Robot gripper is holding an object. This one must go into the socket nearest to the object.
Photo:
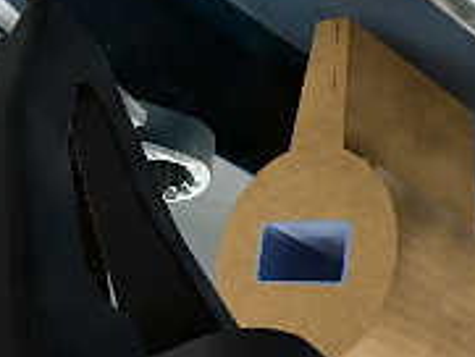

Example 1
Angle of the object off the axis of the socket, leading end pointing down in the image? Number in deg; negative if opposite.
9

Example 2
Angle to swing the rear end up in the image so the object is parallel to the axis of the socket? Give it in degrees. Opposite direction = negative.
-9

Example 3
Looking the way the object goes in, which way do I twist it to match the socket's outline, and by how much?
Clockwise, 14°

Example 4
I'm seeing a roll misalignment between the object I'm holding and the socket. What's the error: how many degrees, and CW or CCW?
14° CCW
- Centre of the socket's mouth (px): (301, 252)
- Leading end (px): (190, 179)
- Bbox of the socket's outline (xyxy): [257, 222, 348, 282]
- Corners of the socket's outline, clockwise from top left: (265, 224), (348, 222), (341, 282), (257, 280)
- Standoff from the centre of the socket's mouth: 35.5 mm
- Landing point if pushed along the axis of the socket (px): (308, 242)
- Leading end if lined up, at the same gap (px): (182, 190)
